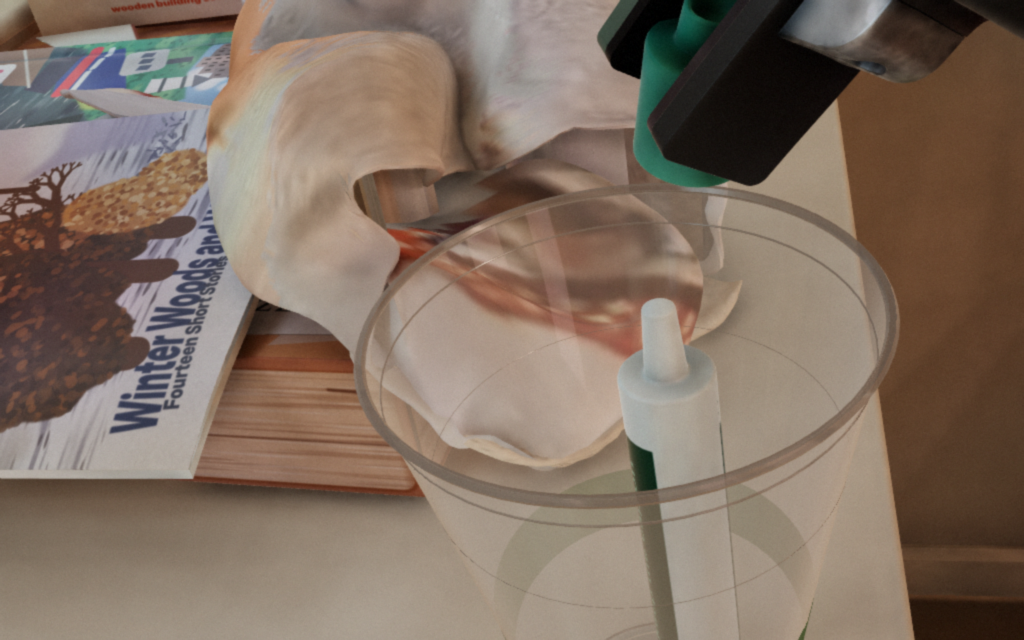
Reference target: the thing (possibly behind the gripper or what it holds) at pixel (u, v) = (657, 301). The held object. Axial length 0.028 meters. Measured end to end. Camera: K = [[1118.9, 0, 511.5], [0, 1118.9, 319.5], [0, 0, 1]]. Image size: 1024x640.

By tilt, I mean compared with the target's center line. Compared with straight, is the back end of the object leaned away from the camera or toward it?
Toward the camera

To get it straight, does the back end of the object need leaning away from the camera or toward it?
Away from the camera

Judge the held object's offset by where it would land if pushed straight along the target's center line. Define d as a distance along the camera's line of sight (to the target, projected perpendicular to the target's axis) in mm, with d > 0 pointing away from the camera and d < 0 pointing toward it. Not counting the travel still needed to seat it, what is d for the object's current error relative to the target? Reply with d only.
4.7

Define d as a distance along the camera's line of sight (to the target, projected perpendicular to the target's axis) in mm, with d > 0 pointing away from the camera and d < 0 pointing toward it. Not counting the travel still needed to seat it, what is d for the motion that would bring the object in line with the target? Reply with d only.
-4.7

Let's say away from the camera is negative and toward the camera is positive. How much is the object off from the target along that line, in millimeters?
-4.7 mm

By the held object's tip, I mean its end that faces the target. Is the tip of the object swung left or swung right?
It's swung left.

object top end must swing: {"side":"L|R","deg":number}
{"side":"L","deg":12}

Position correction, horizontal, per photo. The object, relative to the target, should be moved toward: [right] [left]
Left

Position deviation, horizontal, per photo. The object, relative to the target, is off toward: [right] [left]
Right
